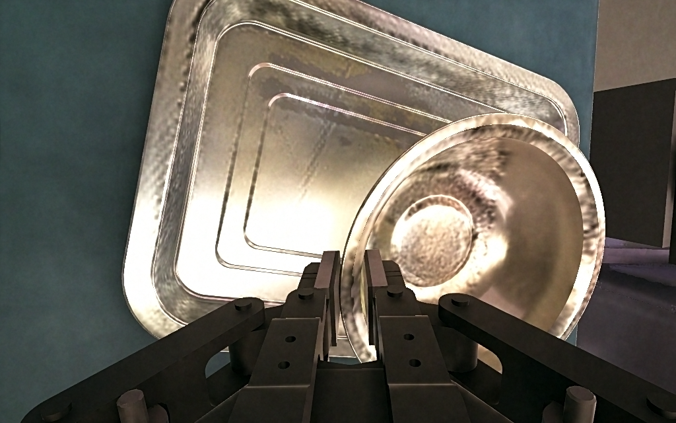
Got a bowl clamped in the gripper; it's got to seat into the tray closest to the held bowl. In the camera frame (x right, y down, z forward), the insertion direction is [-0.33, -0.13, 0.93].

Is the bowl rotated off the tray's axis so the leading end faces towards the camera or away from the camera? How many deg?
away, 1 deg
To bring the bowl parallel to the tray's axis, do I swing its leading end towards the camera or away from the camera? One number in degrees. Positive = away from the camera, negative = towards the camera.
-1
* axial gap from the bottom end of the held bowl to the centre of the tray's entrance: 1.4 cm
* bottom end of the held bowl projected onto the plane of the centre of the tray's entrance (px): [418, 236]
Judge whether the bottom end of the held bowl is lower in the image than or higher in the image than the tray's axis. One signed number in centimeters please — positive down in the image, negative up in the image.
1.7
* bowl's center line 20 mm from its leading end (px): [455, 253]
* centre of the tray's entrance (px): [395, 198]
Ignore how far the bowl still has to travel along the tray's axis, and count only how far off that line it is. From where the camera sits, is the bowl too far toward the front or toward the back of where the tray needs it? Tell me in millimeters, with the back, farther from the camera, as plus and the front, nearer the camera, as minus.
+21 mm
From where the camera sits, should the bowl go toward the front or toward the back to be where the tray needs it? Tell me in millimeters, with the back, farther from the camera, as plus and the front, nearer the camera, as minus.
-21 mm
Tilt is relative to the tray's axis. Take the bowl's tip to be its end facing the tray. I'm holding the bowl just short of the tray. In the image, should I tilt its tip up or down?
Down
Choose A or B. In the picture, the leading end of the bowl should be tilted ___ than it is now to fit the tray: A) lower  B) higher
A
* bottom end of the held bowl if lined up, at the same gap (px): [408, 201]
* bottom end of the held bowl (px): [433, 241]
